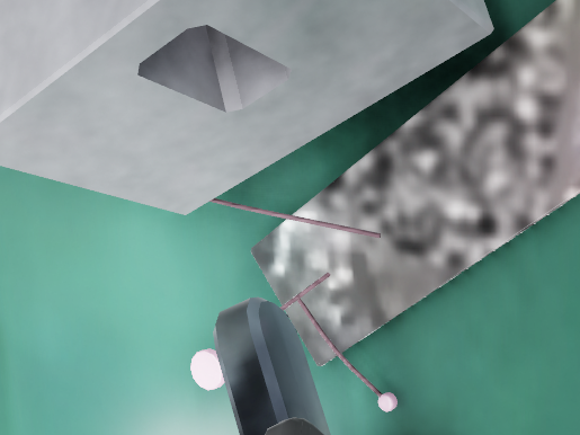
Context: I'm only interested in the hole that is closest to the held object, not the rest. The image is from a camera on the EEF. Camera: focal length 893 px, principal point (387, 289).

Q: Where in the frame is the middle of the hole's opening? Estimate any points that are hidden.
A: (217, 72)
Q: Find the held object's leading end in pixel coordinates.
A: (247, 305)
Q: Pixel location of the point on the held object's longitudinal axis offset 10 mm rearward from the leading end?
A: (275, 397)
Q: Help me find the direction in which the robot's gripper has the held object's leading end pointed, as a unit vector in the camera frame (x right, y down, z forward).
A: [-0.32, -0.89, 0.31]
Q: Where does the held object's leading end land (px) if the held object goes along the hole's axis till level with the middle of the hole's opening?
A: (195, 76)
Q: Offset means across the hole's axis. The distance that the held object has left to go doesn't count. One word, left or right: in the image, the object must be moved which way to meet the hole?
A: right
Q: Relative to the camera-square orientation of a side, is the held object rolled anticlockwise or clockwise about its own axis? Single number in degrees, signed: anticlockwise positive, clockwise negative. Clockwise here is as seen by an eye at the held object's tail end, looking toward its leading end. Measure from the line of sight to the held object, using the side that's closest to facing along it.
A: 23.0
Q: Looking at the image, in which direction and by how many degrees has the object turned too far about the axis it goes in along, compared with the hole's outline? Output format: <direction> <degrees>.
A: clockwise 13.9
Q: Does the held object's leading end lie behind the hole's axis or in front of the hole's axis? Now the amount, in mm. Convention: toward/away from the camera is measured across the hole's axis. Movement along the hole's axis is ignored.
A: 0 mm
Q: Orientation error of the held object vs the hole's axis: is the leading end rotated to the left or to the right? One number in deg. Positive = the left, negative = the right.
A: 3.8
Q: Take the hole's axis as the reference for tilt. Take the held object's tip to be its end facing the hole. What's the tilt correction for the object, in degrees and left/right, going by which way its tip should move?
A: 3.8° right
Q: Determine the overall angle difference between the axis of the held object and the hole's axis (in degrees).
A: 4.0 degrees
